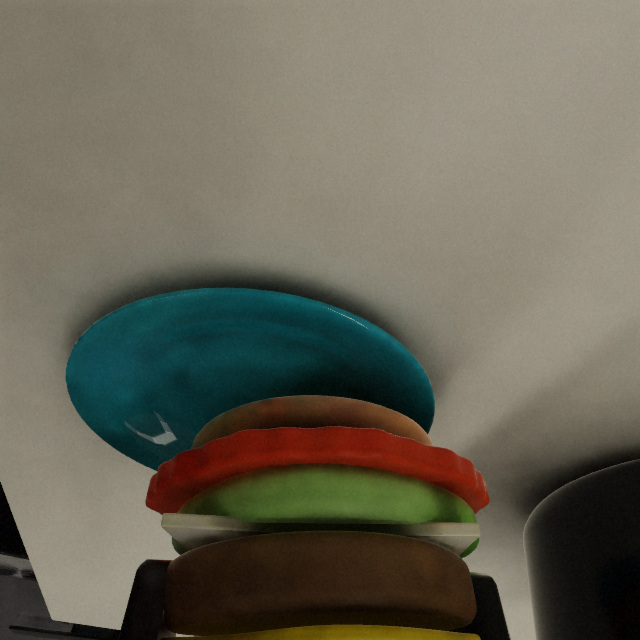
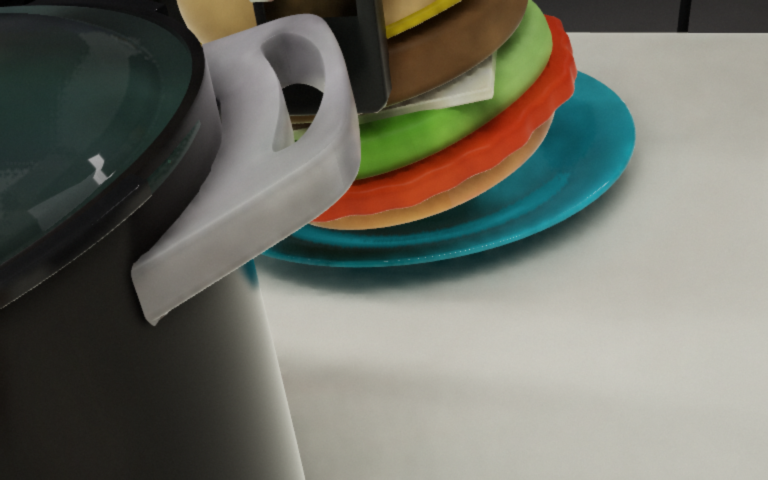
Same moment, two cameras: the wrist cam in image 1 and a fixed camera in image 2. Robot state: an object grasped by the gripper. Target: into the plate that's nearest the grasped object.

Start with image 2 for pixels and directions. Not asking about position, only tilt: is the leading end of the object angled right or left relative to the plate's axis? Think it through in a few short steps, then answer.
Leading end at x=414, y=151
10 mm back along its center line: x=400, y=112
If it were straight, that would be at x=405, y=109
The difference has a component of 5.8 px left
At about 4.78 px/mm, that's 5.8 / 4.78 = 1.2 mm
Its back end leans asin(1.2 / 10) = 7° that way, so its leading end points right
Answer: right
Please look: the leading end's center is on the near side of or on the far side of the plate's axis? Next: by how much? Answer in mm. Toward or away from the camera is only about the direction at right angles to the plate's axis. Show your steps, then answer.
Image 2: leading end at x=414, y=151, plate at x=415, y=151
Image 1: leading end at x=312, y=444, plate at x=257, y=417
Let g be the gap along the axis, d the offset away from image 2's camera, and s the offset to the right in image 2
s ≈ -0.4 mm
In image 2 it looks 0.1 mm out along the axis: 0.9 g + 0.43 d = 0.1
In image 1 it looks 15.5 mm across the axis (right is positive): -0.94 d - 0.35 s = 15.5
Solving: g = 7.9 mm, d = -16.3 mm
Answer: 16.3 mm to the near side
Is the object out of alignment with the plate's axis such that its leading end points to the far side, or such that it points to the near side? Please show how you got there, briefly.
If it were straight, the object would be seen about 64° from end-on
It's seen about 61° from end-on
Its back end leans 64 - 61 = 3° to the near side, so its leading end points to the far side
Answer: far side
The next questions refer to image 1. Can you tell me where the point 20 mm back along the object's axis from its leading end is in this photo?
x=312, y=525
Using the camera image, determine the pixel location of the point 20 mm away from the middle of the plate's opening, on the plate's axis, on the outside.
x=243, y=487
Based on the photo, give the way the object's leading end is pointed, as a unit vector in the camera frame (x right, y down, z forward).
[-0.01, -0.80, 0.59]
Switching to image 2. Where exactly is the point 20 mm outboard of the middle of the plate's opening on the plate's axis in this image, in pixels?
x=399, y=70
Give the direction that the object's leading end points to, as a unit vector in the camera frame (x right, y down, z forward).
[0.30, 0.80, 0.53]
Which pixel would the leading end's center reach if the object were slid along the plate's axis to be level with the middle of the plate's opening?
x=420, y=184
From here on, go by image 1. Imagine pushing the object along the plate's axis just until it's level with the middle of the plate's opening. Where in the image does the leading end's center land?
x=315, y=417
